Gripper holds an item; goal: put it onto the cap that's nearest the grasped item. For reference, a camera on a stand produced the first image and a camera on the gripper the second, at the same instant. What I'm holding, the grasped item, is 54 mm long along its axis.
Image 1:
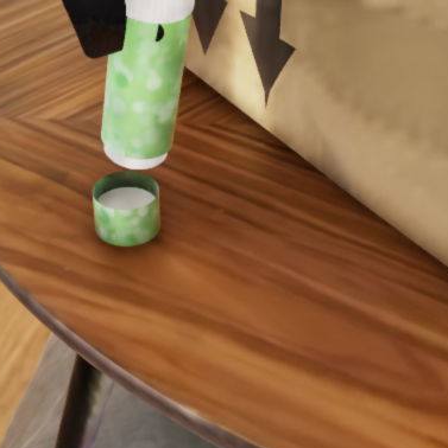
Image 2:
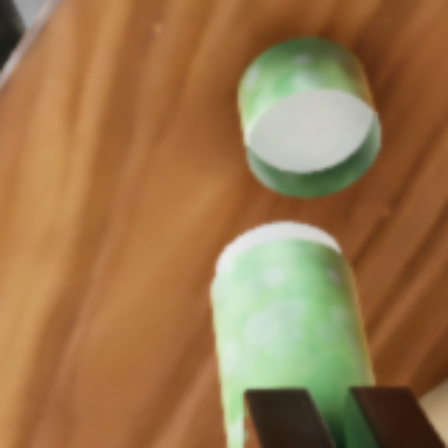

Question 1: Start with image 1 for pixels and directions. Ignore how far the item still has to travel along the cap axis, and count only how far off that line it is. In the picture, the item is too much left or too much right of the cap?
Too much right
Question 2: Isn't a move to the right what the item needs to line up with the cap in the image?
No
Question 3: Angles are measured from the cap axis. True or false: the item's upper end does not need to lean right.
true
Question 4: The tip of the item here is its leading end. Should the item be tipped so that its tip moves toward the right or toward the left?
Its tip should move toward the right.
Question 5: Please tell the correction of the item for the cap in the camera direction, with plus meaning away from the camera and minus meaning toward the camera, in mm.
+8 mm
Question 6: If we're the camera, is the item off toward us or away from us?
toward us
